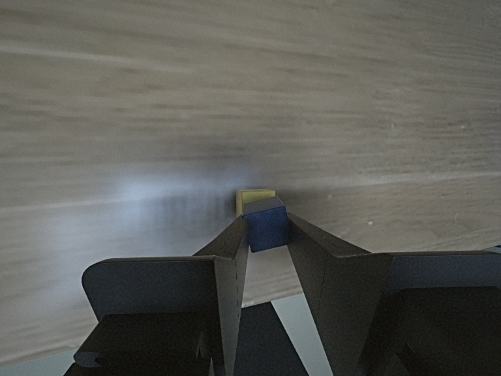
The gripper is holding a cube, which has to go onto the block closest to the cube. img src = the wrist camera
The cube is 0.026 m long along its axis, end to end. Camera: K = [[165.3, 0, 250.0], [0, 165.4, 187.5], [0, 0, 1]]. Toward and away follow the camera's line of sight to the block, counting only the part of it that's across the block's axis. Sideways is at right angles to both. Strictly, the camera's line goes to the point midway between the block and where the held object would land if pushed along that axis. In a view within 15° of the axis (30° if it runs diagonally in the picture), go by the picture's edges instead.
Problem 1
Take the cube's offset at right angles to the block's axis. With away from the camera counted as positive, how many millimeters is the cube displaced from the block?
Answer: 3 mm
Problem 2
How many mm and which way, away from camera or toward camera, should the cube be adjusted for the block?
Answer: 3 mm toward the camera.
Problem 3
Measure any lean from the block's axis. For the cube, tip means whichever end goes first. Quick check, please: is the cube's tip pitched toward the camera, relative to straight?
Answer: No
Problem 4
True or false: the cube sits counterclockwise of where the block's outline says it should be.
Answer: True.
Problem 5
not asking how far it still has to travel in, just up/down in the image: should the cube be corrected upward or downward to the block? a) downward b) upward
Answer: b
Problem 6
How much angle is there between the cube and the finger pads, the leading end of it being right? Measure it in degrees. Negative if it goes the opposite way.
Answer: 0
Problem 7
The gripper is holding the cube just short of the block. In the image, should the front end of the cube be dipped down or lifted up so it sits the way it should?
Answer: down
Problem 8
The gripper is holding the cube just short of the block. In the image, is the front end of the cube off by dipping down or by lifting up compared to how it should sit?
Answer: up
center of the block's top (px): (259, 208)
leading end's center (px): (263, 215)
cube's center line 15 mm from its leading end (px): (265, 223)
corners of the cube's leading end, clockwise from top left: (242, 203), (277, 195), (284, 226), (250, 234)
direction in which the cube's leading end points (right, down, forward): [-0.02, -0.18, 0.98]
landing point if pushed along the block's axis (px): (260, 213)
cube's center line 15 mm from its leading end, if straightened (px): (271, 219)
